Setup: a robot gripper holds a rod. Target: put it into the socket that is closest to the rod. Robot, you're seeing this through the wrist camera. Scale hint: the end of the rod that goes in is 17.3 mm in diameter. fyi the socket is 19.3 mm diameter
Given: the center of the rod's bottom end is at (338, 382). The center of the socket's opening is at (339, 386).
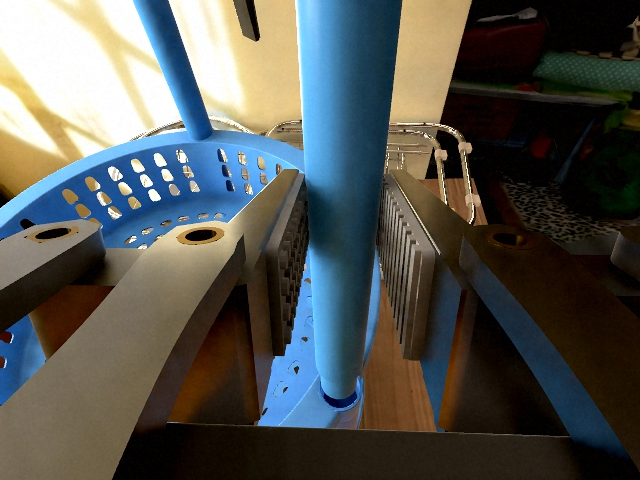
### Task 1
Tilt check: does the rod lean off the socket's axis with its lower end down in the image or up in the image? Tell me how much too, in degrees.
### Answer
13 degrees down
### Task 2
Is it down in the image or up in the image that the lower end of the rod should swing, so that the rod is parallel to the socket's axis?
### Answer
up
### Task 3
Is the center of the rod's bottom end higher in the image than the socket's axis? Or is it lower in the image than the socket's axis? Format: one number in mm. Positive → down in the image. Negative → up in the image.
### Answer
0.1
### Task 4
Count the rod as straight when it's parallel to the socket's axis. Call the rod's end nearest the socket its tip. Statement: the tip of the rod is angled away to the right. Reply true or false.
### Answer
false
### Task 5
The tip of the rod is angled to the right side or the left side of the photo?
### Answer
It is angled to the left side.
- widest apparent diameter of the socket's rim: 41 px
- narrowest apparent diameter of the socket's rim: 39 px
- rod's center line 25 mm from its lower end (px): (339, 353)
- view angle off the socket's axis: 15 degrees
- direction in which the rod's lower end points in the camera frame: [0.02, 0.76, 0.64]
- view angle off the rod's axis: 28 degrees
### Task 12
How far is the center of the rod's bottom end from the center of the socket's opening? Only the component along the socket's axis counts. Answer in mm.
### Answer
Can't tell exactly when looking along the axis: about 2 to 23 mm. A side view would help.
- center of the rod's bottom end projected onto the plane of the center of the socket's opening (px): (339, 387)
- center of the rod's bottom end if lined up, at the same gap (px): (339, 382)
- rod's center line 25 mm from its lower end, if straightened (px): (338, 365)
